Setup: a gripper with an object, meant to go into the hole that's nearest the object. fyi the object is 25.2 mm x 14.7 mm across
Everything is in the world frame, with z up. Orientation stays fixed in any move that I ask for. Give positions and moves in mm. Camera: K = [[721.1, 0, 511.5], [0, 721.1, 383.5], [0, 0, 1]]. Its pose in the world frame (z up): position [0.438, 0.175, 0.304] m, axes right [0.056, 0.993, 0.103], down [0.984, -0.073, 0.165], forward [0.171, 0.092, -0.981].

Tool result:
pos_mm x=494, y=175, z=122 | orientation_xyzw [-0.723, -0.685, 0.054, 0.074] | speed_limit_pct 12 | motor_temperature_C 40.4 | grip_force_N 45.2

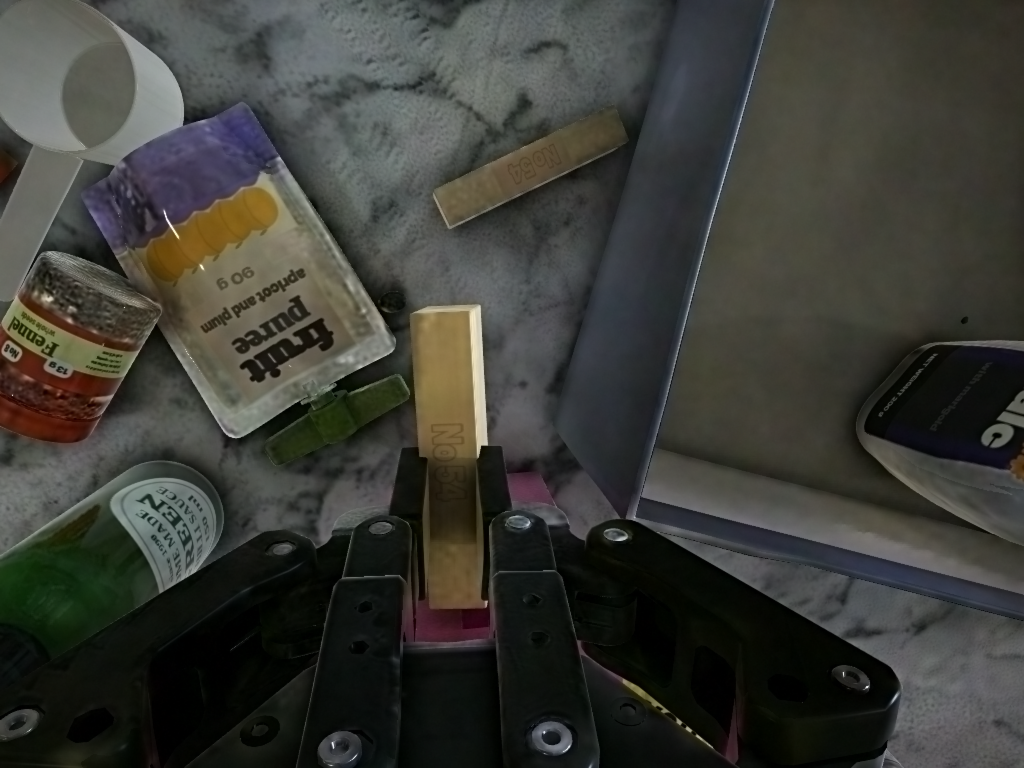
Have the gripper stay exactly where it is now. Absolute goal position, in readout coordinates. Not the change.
x=494, y=175, z=122

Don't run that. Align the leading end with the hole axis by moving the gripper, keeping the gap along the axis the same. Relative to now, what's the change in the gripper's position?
x=0, y=8, z=-2
